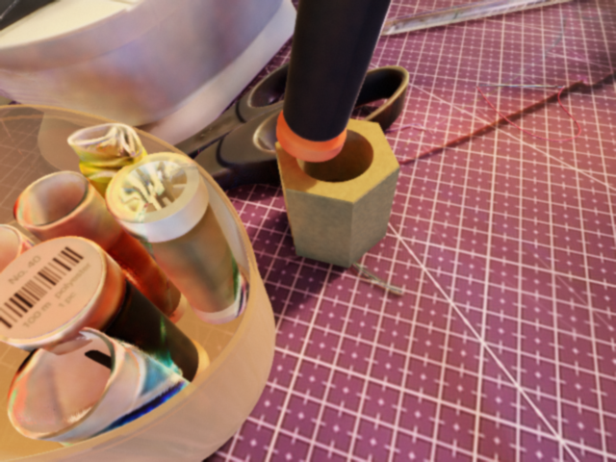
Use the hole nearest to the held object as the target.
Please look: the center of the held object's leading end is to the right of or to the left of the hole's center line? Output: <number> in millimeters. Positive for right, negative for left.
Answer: -6.8

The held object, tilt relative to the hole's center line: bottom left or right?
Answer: Left

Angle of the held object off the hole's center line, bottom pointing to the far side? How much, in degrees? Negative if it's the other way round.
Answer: 3

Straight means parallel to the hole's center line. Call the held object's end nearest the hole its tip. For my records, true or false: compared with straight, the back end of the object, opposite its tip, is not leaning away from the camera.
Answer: True
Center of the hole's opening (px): [334, 153]
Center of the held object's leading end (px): [309, 136]
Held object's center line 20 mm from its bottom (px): [326, 73]

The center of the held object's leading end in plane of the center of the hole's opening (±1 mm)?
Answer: No
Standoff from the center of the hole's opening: 6.7 mm
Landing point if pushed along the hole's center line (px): [311, 154]
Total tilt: 14 deg
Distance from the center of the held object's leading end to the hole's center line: 6.8 mm
